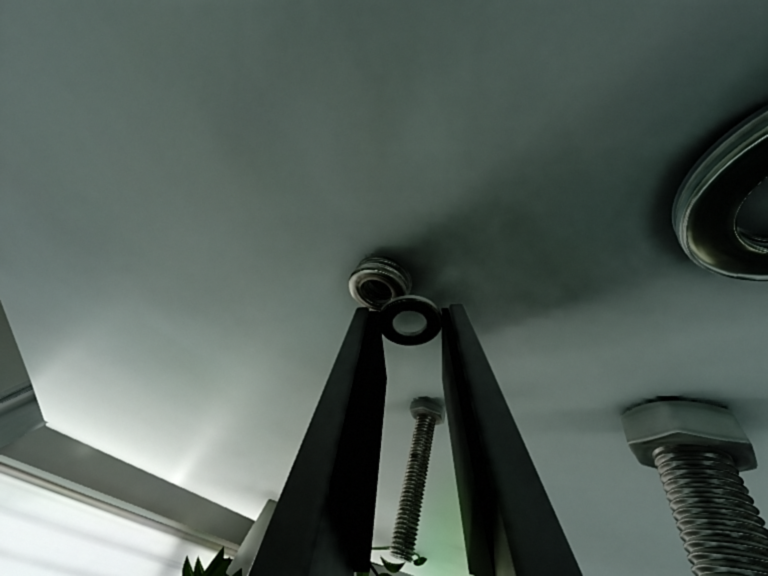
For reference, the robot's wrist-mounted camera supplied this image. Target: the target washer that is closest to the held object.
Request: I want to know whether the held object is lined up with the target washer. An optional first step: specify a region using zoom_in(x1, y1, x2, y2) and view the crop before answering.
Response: zoom_in(300, 180, 550, 430)
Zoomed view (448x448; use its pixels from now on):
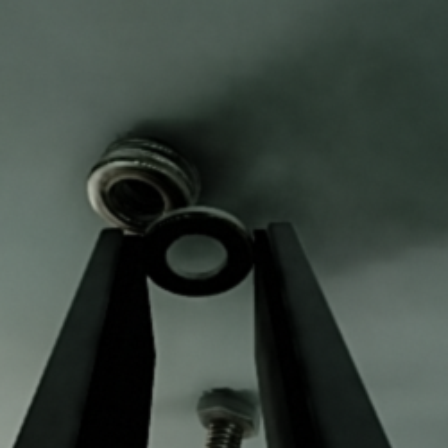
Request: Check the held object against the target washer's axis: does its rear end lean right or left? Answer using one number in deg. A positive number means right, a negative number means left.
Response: +11
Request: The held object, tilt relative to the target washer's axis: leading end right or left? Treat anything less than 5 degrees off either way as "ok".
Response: left
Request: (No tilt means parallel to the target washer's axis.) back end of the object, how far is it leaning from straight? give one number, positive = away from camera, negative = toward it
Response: -10°
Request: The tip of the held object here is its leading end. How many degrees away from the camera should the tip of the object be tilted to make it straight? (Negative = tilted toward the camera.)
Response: -10°
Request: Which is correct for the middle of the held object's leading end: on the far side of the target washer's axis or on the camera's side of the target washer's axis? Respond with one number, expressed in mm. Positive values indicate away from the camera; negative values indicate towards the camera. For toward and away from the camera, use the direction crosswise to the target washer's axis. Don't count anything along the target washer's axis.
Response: +0.6
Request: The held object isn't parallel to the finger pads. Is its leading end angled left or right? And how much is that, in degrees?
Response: Hard to tell from this view: somewhere between 28 degrees left and 9 degrees right. I'd look again from closer, or from another side.
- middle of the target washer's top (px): (136, 201)
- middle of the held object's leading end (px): (196, 250)
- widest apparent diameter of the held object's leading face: 114 px
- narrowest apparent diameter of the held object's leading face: 84 px
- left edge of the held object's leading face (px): (141, 237)
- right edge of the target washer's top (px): (187, 220)
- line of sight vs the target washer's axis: 47 degrees
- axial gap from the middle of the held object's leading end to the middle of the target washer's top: 5.4 mm
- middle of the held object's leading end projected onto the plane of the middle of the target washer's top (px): (203, 228)
